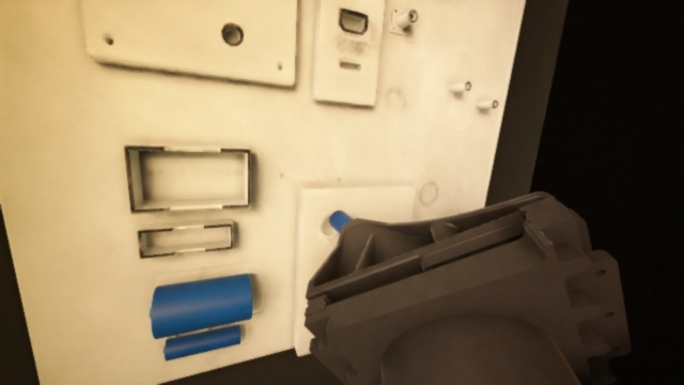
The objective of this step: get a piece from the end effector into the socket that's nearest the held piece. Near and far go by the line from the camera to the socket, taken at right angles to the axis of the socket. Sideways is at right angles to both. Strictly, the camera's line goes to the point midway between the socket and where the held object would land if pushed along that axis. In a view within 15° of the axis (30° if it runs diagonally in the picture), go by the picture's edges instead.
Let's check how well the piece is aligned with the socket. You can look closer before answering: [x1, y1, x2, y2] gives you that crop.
[280, 160, 390, 270]
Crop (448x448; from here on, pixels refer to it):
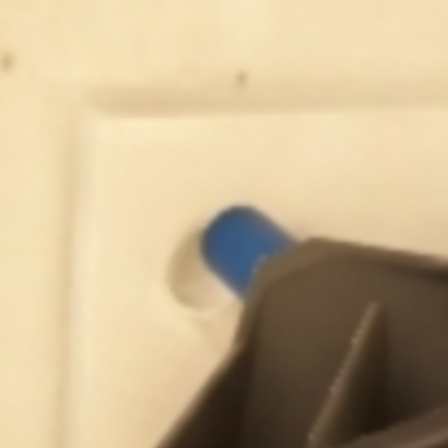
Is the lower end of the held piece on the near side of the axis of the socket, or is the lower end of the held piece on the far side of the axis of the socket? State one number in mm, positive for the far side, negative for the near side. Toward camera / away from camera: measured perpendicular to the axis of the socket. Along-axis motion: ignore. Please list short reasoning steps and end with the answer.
Leading end at [237, 242], socket at [208, 269]
Gap along the axis ≈ 1.6 mm
Pushed straight in, it lands at [234, 239]
Its miss has a component of 0.2 px to the far side
Scale that way ≈ 4.37 px/mm
Offset = 0.2 / 4.37 = 0.0 mm
Final answer: 0.0
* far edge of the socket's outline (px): [236, 293]
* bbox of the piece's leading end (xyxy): [200, 204, 273, 279]
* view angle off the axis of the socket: 31°
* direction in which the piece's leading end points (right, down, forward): [-0.39, -0.23, 0.89]
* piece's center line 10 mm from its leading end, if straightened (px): [258, 259]
